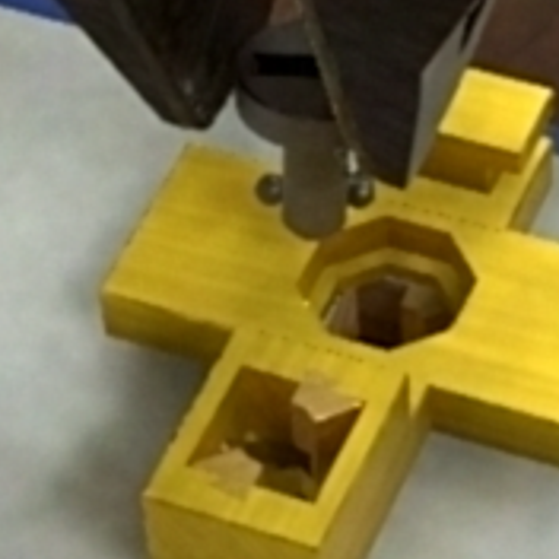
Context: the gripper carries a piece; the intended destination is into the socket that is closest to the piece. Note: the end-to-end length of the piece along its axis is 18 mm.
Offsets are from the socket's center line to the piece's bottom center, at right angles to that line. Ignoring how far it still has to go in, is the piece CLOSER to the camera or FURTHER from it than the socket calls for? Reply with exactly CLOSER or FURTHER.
FURTHER
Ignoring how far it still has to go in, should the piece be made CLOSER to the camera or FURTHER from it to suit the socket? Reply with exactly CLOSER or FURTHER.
CLOSER
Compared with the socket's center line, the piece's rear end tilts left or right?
right
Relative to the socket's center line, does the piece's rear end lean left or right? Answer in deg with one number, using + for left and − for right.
-4
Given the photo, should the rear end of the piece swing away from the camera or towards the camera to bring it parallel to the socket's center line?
towards
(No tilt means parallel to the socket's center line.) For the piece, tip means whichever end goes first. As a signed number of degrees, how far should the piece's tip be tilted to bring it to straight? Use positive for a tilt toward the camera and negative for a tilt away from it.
-7°
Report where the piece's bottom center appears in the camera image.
(313, 229)
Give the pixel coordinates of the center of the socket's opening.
(386, 282)
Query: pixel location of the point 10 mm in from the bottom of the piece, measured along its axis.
(316, 141)
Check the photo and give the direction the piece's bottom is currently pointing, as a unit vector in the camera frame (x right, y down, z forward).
[-0.06, 0.76, 0.65]
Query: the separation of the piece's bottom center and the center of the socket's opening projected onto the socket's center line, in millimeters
3.5
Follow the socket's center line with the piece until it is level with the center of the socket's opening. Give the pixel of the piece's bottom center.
(315, 254)
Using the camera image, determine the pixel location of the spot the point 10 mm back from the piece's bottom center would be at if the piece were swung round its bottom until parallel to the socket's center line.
(308, 152)
